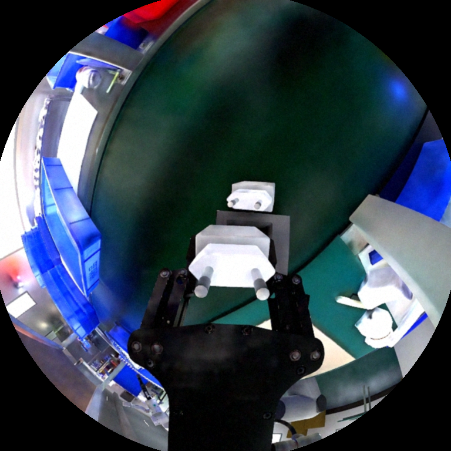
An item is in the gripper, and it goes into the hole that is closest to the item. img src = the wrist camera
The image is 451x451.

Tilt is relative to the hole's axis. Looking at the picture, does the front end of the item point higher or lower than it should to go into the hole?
higher
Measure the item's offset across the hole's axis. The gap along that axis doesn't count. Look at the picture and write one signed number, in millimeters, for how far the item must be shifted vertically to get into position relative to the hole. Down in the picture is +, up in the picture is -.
-3.7 mm
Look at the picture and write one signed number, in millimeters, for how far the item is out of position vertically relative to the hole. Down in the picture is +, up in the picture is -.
+3.7 mm
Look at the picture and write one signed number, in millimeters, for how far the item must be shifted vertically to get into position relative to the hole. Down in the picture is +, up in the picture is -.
-3.7 mm
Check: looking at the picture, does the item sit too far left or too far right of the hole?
Too far left
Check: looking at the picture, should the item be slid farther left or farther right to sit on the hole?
Farther right
